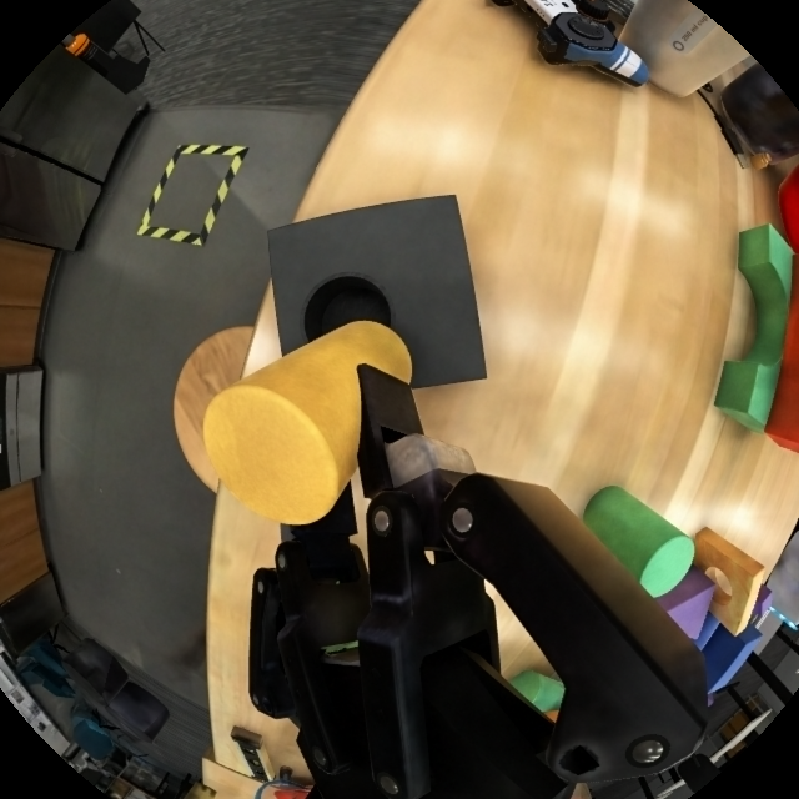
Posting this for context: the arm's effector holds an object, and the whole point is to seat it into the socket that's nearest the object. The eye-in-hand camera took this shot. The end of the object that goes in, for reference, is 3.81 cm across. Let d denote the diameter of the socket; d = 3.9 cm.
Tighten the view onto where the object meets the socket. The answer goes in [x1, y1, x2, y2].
[220, 190, 530, 500]
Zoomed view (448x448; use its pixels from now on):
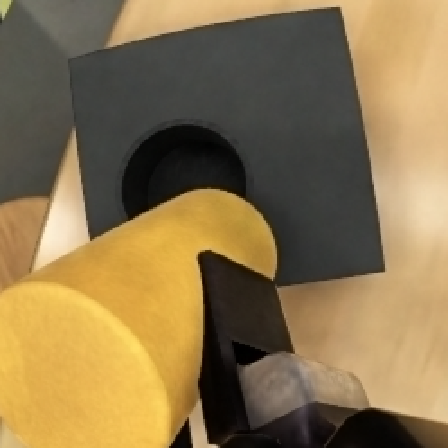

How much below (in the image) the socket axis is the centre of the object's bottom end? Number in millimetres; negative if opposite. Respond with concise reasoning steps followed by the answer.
Leading end at (212, 253), socket at (182, 187)
Gap along the axis ≈ 8.2 mm
Pushed straight in, it lands at (216, 252)
Its miss has a component of 65.9 px toward the bottom of the picture
Scale that way ≈ 3.31 px/mm
Offset = 65.9 / 3.31 = 19.9 mm
=> 19.9

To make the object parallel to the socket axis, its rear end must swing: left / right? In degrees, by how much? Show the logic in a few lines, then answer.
Leading end at (212, 253)
50 mm back along its center line: (130, 329)
If it were straight, that would be at (172, 265)
The difference has a component of 48.0 px left
At about 5.05 px/mm, that's 48.0 / 5.05 = 9.5 mm
Its rear end leans asin(9.5 / 50) = 11° that way, so its leading end points right
=> Right, 11°

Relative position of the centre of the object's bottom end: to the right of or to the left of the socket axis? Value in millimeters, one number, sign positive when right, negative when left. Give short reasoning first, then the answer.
Leading end at (212, 253), socket at (182, 187)
Gap along the axis ≈ 8.2 mm
Pushed straight in, it lands at (216, 252)
Its miss has a component of 33.9 px right
Scale that way ≈ 3.27 px/mm
Offset = 33.9 / 3.27 = 10.4 mm
=> 10.4

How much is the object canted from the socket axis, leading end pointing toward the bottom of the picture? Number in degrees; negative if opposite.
-15

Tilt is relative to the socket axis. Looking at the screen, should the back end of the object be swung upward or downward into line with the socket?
upward
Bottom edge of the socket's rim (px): (182, 251)
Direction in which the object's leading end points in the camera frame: [0.24, -0.38, 0.89]
